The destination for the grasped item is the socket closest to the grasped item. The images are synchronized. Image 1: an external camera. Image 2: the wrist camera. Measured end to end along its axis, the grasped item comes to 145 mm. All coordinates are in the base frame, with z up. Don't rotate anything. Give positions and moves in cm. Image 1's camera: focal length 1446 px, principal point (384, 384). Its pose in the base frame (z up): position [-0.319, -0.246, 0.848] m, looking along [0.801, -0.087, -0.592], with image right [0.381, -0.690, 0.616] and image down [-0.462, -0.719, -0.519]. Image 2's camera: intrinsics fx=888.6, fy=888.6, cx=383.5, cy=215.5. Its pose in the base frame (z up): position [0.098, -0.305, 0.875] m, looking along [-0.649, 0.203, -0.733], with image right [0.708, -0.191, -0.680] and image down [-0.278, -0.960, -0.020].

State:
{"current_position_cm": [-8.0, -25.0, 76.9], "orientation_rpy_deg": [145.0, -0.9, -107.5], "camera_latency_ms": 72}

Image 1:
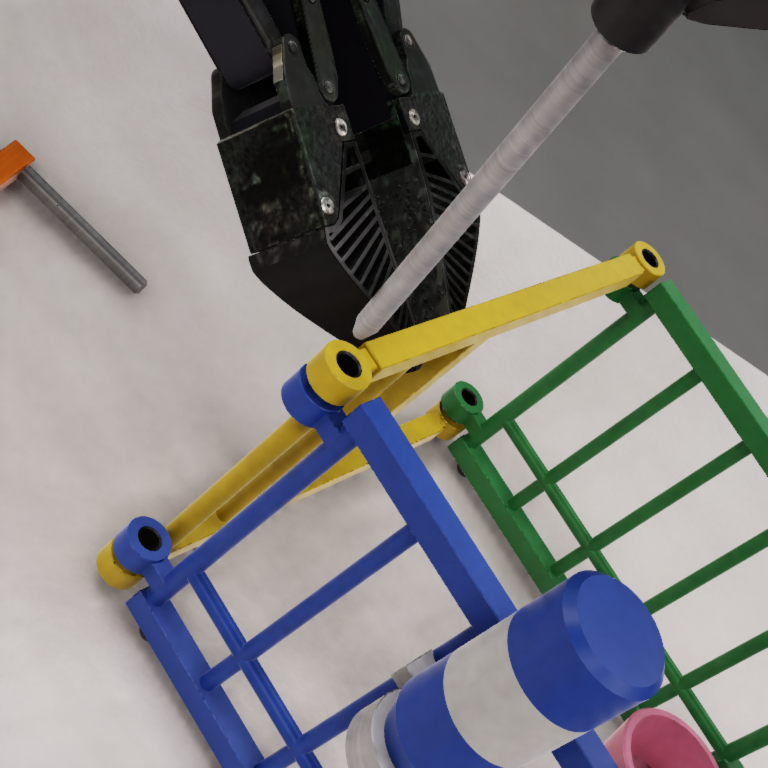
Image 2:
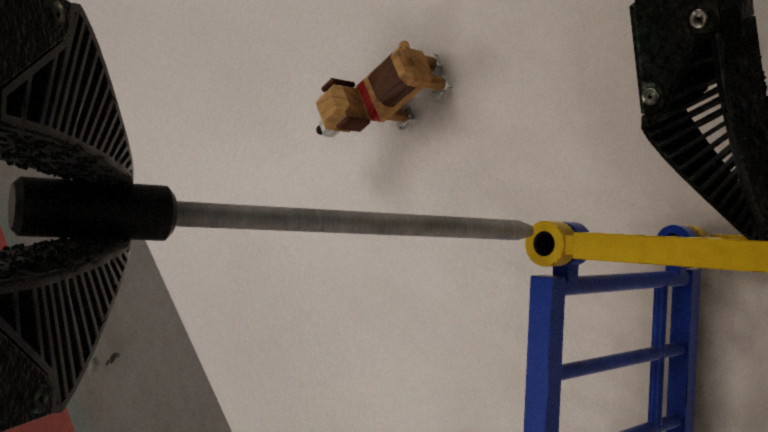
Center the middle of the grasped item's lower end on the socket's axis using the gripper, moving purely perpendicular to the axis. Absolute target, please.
[-8.1, -25.4, 76.9]

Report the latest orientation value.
[145.0, -0.9, -107.5]

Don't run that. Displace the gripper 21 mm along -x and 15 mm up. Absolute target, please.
[-10.1, -25.0, 78.4]
